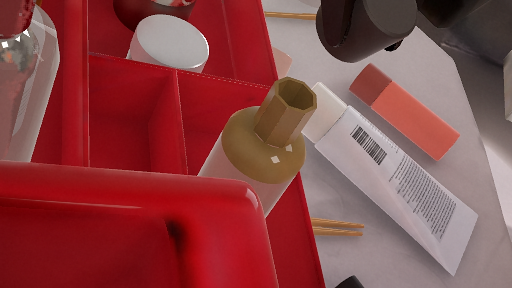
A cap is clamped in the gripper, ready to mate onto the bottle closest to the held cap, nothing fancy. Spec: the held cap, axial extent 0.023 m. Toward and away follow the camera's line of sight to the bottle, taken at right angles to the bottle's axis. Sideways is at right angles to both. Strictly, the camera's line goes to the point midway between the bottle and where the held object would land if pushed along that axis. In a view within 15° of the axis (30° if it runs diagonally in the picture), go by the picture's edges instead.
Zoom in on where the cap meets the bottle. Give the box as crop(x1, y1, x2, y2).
crop(210, 0, 400, 190)
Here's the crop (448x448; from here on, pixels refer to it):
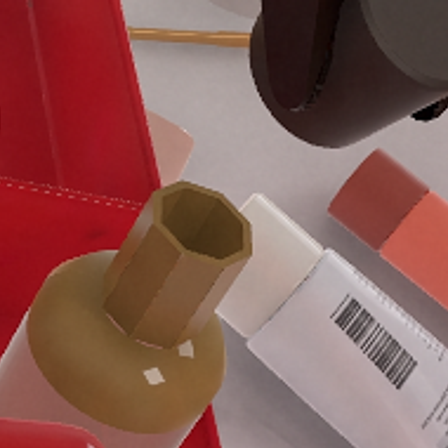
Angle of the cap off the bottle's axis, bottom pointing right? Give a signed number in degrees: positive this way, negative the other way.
-19
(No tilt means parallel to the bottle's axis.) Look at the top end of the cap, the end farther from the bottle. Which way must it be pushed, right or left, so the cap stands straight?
Left
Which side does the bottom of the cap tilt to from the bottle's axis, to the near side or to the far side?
far side
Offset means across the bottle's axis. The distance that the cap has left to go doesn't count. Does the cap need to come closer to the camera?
No.
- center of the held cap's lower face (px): (311, 73)
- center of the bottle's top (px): (203, 222)
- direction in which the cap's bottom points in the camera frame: [-0.52, 0.24, 0.82]
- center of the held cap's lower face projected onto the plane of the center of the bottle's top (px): (196, 252)
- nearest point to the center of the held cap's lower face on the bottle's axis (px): (316, 43)
